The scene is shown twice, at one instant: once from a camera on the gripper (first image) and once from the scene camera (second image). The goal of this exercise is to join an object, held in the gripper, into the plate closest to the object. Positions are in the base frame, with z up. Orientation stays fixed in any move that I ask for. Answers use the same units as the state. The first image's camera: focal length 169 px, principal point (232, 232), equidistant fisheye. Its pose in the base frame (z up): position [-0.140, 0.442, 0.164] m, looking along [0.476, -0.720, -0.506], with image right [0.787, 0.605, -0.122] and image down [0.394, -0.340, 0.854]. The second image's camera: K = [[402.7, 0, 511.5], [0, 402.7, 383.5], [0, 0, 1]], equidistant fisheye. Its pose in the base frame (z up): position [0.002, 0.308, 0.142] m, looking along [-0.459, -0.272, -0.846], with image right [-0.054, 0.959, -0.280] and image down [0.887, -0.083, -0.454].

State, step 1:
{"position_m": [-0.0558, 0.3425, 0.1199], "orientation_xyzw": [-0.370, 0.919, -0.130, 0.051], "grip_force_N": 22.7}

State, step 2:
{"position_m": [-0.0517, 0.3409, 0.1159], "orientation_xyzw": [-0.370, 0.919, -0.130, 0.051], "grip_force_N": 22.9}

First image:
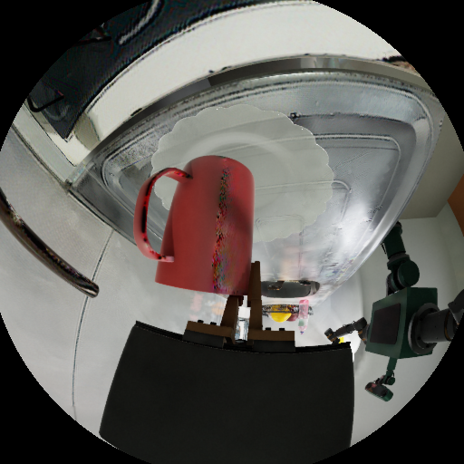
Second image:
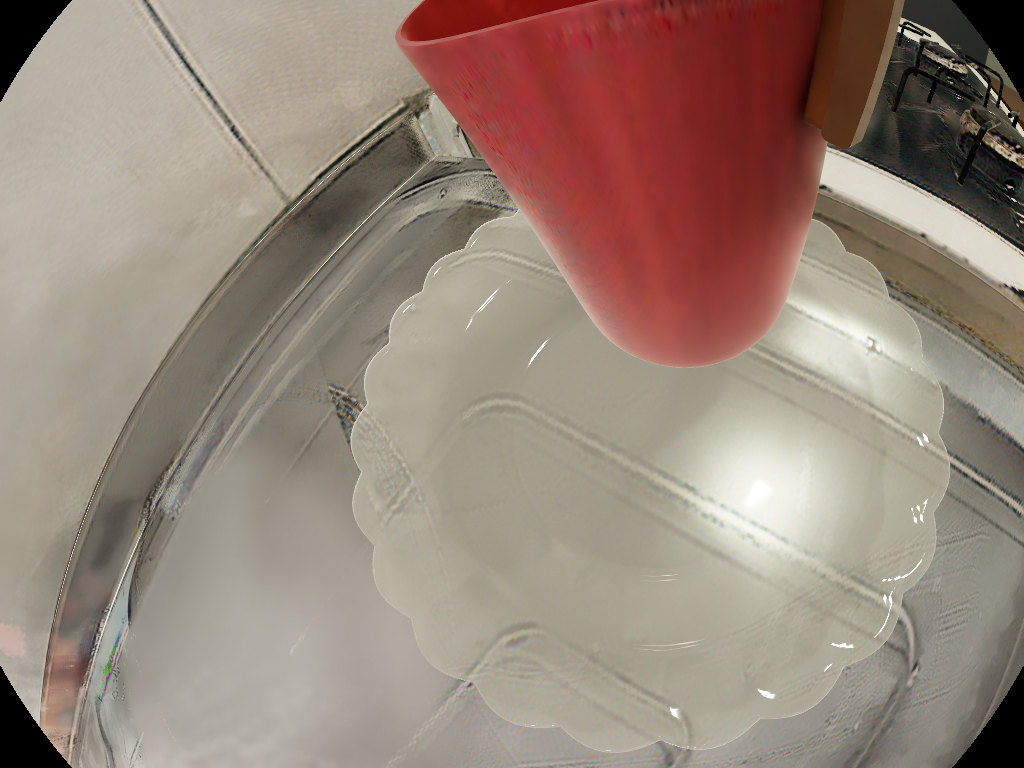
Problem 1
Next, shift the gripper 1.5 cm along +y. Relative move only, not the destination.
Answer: [0.0000, 0.0150, 0.0000]
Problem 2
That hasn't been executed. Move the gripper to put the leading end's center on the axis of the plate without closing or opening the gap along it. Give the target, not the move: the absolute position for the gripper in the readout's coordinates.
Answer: [-0.0133, 0.3270, 0.1159]
